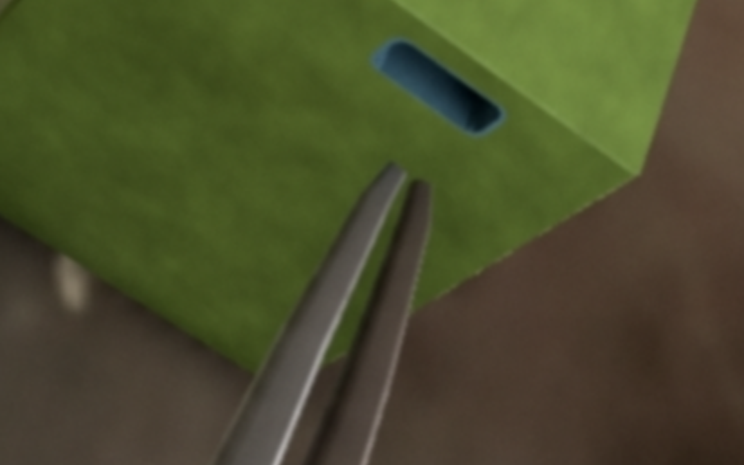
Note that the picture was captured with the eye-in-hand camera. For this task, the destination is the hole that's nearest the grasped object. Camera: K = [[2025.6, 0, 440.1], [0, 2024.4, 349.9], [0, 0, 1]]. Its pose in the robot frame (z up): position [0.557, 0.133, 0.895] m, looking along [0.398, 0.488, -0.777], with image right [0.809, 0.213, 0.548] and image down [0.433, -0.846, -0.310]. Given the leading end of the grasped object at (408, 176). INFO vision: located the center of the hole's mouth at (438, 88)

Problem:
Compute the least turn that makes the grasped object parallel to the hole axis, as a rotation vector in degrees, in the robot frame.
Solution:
[-1, 0, -1]
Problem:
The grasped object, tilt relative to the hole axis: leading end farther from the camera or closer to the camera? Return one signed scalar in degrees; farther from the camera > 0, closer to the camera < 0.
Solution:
-1.6
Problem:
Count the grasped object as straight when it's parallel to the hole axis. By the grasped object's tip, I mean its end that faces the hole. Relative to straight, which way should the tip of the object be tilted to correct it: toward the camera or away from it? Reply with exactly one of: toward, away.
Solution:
away
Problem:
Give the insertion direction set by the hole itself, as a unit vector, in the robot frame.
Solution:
[0.10, 0.99, 0.00]
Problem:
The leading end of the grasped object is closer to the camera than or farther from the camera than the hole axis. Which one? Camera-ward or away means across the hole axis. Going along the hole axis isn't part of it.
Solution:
Farther
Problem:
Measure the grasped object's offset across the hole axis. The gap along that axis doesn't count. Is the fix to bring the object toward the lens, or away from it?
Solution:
Toward the lens, 8 mm.
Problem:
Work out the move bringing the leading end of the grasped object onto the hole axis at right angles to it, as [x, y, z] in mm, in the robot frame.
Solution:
[-3.3, 0.3, 7.3]
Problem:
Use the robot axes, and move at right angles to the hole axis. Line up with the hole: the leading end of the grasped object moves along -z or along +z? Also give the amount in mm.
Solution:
7 mm +z
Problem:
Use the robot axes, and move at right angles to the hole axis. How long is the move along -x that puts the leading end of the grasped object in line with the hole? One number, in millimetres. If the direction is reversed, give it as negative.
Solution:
3
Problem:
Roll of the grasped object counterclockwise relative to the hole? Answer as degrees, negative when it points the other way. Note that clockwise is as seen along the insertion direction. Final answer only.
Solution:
7.4
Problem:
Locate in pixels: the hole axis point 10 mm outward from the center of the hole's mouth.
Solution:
(409, 159)
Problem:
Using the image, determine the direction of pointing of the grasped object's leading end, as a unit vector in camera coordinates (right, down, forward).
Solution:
[0.30, -0.81, 0.50]
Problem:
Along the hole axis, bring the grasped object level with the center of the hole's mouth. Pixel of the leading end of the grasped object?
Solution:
(426, 133)
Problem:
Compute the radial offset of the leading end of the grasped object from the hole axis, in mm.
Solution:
8
